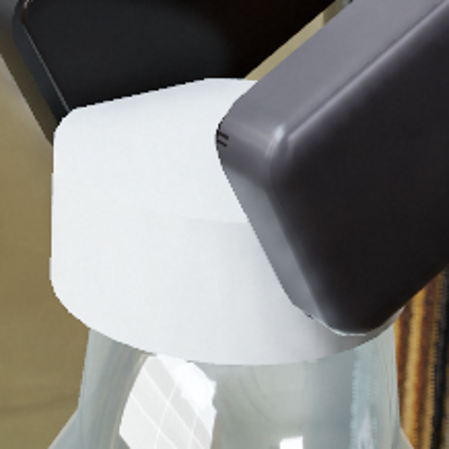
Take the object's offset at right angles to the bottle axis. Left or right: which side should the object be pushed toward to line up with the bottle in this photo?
right
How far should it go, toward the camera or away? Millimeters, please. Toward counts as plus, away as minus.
-1 mm
